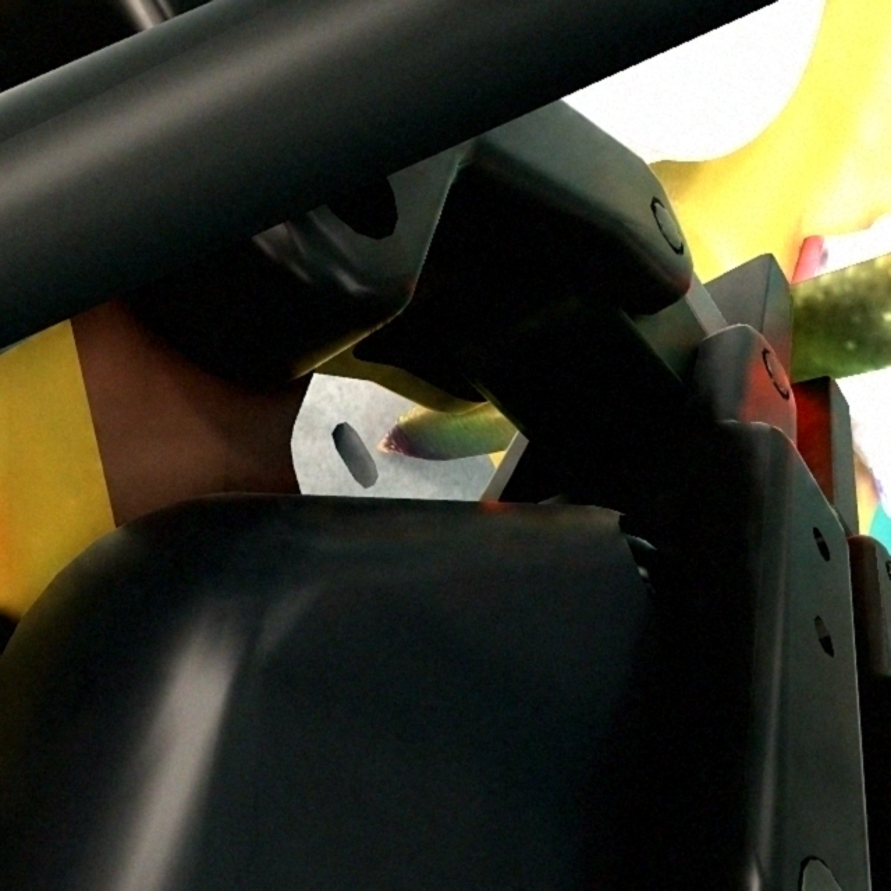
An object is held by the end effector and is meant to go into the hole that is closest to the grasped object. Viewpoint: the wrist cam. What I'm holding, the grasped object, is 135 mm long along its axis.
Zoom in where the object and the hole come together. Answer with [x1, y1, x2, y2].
[270, 330, 520, 580]
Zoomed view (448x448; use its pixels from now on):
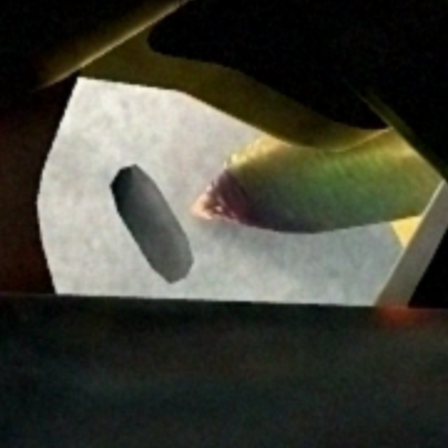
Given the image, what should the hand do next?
Swing the object's back end 8° toward the bottom of the picture and 4° further from the camera, pivoting on its leading end. Move the object 2 mm toward the bottom of the picture and 3 mm nearer to the camera. Then slide it straight in.
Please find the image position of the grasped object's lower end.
(191, 212)
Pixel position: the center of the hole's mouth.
(152, 224)
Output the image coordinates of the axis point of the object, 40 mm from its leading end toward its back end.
(376, 164)
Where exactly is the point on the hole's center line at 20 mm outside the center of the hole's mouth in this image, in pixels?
(243, 227)
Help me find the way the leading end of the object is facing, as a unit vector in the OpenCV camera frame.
[-0.58, 0.14, 0.80]
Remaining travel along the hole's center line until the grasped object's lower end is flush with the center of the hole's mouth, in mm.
4 mm
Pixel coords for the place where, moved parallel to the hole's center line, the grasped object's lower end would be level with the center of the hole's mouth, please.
(172, 212)
